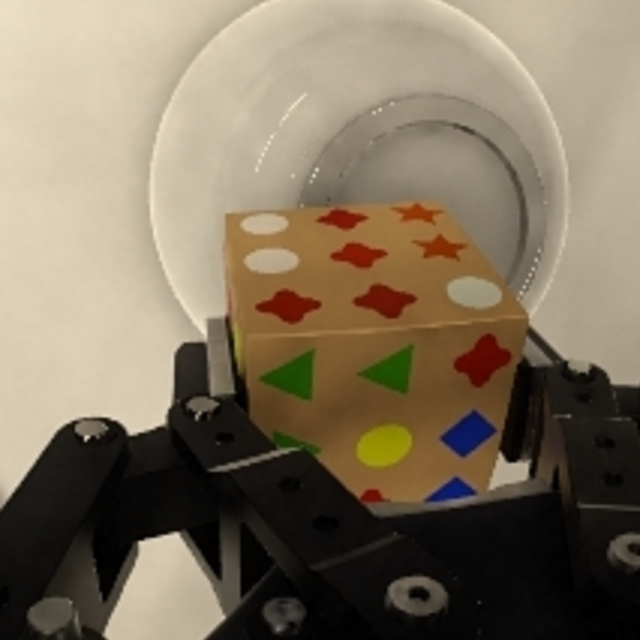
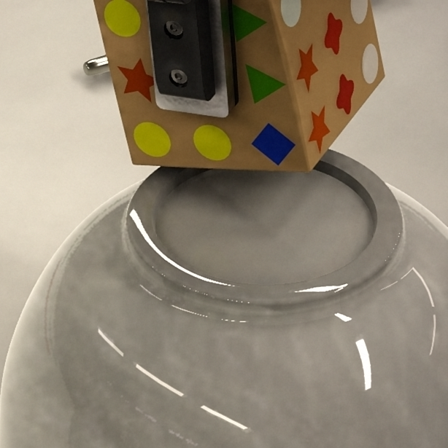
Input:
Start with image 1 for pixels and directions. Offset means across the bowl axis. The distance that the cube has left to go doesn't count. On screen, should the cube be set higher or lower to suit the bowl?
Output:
higher

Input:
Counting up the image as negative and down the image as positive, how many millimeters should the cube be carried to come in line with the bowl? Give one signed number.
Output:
-15.8 mm

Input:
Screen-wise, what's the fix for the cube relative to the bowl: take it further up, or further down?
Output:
Take it further up on the screen.

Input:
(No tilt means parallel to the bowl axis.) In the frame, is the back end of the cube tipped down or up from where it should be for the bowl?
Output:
down

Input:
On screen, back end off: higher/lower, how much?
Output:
Lower, 15°

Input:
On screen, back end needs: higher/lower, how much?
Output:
Higher, 15°

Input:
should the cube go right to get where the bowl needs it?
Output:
yes

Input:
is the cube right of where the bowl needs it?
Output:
no

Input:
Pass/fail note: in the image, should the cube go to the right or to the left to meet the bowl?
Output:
To the right
